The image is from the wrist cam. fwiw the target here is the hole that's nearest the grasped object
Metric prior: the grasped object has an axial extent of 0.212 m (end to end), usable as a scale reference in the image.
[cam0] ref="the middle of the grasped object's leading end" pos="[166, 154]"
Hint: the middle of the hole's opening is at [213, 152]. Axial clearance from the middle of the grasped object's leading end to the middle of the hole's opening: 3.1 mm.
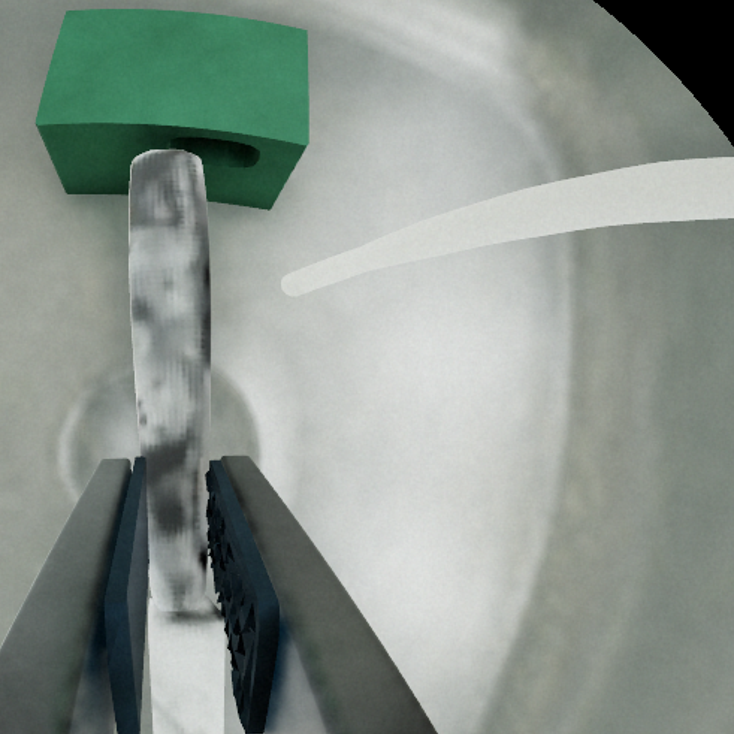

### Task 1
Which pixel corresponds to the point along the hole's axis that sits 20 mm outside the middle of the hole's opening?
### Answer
[206, 224]
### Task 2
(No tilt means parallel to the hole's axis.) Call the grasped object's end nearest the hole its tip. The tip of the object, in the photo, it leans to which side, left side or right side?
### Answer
left
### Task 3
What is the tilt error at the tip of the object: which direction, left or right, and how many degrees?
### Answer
Left, 6°
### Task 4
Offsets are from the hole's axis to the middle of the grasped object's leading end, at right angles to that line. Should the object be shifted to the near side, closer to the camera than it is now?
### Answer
No
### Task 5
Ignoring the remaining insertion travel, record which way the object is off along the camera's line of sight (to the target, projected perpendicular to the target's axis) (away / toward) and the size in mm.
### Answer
Toward, 2.2 mm
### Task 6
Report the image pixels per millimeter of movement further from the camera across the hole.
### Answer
2.1
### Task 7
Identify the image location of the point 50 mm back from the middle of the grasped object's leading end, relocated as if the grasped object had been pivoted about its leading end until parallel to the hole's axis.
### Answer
[144, 362]
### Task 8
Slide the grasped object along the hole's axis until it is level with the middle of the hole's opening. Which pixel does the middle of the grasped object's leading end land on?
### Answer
[167, 143]
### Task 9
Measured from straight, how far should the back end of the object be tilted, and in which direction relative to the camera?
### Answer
4°, away from the camera
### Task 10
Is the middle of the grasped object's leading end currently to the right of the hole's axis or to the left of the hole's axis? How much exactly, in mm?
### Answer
left, 10.3 mm
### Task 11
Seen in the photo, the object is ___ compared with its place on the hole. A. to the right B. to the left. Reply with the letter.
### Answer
B
